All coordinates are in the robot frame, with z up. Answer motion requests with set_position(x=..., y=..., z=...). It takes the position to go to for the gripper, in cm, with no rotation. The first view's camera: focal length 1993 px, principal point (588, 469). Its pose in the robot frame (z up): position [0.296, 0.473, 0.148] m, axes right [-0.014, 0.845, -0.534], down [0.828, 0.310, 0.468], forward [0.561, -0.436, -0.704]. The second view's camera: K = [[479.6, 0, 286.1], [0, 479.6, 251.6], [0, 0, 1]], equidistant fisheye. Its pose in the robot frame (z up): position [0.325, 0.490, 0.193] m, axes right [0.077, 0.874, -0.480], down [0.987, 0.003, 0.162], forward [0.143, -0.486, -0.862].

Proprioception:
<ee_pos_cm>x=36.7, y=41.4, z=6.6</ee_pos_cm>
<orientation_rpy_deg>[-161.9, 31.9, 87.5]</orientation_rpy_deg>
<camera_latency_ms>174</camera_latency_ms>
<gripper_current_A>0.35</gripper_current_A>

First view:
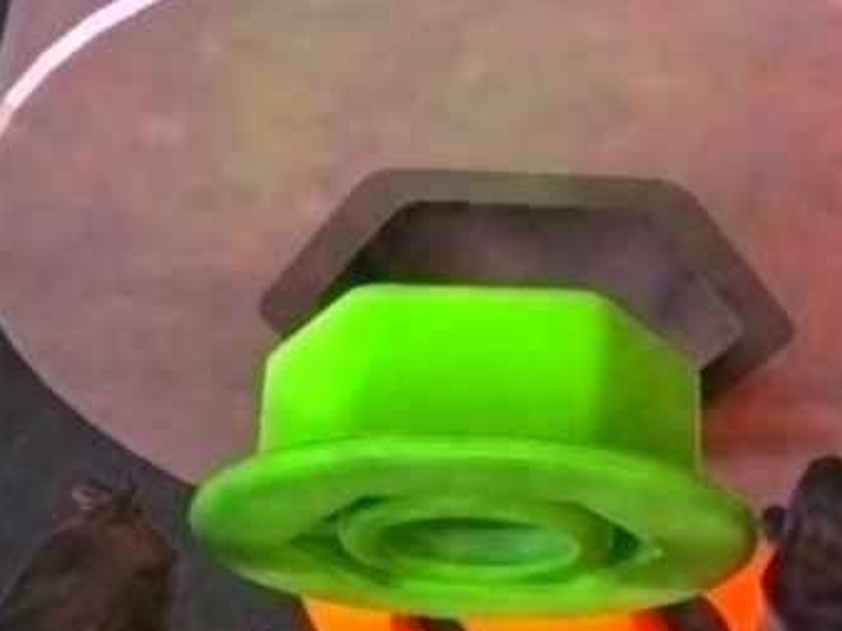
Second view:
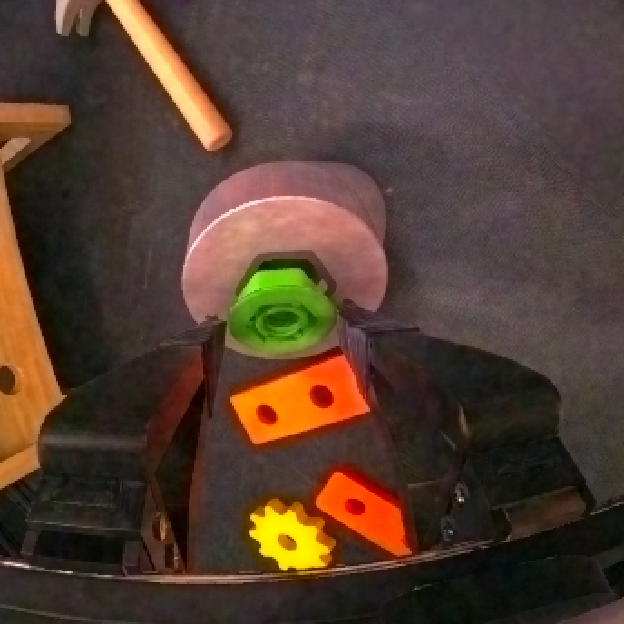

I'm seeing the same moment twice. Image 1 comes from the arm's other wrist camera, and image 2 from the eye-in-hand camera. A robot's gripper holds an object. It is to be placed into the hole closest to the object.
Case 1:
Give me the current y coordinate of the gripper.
41.4 cm
